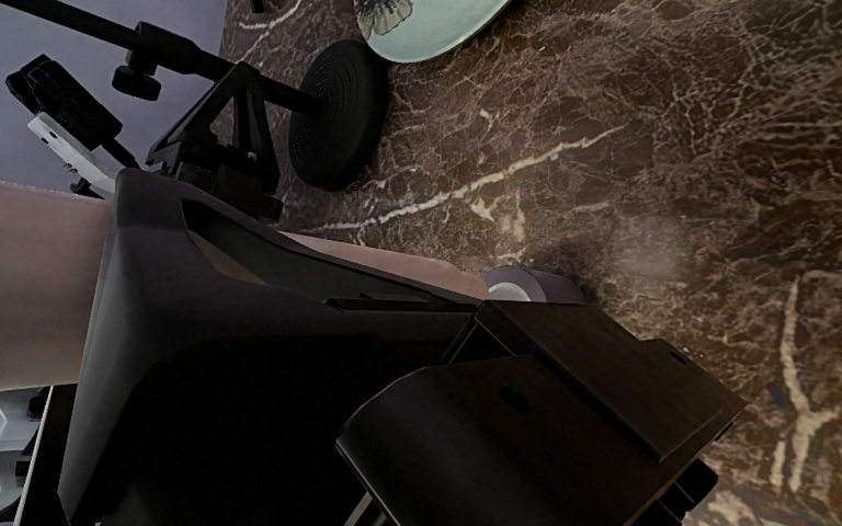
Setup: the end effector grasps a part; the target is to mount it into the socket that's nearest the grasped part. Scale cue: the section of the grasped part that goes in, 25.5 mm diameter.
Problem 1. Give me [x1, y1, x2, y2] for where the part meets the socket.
[390, 220, 600, 430]
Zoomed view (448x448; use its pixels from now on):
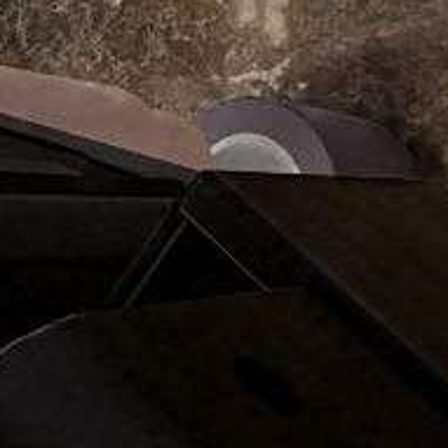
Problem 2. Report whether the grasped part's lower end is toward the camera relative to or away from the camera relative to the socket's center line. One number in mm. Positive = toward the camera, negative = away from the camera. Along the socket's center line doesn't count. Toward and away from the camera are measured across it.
6.2
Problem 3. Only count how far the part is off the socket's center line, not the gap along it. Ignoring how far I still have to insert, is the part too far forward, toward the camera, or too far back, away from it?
It's too far forward.
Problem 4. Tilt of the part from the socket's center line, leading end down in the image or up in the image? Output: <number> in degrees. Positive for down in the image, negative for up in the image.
-2.6
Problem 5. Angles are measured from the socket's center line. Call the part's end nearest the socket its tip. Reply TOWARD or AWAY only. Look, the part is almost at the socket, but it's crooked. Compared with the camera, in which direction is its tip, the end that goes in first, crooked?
AWAY
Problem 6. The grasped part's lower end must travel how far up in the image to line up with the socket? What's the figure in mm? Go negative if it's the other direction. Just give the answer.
-4.3
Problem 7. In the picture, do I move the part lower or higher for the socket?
Move it lower in the picture.
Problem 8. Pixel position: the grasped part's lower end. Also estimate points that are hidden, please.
(158, 179)
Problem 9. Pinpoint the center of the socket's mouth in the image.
(241, 211)
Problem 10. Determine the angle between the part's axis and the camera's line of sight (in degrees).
30.6
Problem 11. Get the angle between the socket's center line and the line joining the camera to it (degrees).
39.0
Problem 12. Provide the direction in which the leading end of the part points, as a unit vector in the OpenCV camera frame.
[0.57, 0.08, 0.81]
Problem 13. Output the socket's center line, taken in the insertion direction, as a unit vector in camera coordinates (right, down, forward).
[0.73, 0.14, 0.67]
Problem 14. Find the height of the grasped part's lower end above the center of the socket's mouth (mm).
32.5
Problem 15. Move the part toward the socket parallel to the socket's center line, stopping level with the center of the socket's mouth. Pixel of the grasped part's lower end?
(267, 193)
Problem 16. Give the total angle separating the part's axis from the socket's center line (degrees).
12.9
